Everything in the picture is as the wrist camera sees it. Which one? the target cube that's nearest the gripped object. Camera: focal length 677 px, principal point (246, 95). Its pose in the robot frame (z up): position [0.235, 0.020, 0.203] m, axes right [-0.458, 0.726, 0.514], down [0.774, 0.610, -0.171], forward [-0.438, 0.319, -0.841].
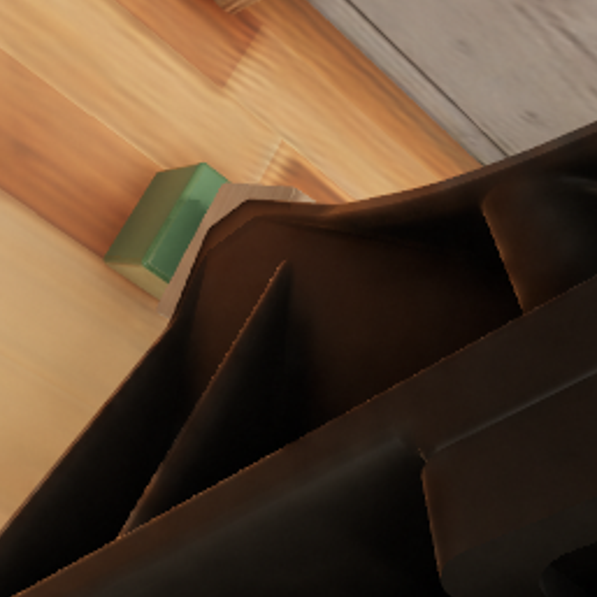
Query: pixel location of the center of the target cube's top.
(218, 241)
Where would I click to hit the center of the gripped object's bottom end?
(244, 276)
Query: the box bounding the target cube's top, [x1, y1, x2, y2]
[140, 158, 285, 327]
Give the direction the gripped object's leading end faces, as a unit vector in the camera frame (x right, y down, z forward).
[-0.47, 0.08, 0.88]
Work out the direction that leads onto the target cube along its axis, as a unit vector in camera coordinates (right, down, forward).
[-0.51, 0.17, 0.84]
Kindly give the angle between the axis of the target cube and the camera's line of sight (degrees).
28.6
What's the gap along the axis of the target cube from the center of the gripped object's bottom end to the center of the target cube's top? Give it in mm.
21 mm
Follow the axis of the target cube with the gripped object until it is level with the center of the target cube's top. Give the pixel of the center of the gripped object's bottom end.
(198, 271)
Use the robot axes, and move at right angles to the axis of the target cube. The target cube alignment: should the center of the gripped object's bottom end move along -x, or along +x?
-x
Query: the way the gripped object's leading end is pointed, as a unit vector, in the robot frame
[-0.11, -0.01, -0.99]
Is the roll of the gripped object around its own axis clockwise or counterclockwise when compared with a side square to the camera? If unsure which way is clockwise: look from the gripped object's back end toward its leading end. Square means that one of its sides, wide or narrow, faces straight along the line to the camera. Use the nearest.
clockwise
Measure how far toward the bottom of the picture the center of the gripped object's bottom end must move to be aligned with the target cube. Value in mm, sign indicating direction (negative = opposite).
-7
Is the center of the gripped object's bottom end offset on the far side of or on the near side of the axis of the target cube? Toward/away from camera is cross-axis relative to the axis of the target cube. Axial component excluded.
near side
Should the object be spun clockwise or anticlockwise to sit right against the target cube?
clockwise
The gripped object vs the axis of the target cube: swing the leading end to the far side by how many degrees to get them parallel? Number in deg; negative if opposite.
-2.5
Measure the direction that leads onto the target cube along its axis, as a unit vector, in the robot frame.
[0.00, 0.00, -1.00]
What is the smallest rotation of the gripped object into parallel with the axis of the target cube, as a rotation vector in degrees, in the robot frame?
[0, -6, 0]
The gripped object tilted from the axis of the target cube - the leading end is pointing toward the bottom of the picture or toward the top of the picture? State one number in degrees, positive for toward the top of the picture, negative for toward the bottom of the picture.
5.8
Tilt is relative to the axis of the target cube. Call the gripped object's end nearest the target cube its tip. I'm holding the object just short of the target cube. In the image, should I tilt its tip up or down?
Down
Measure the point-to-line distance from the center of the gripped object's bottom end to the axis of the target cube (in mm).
9
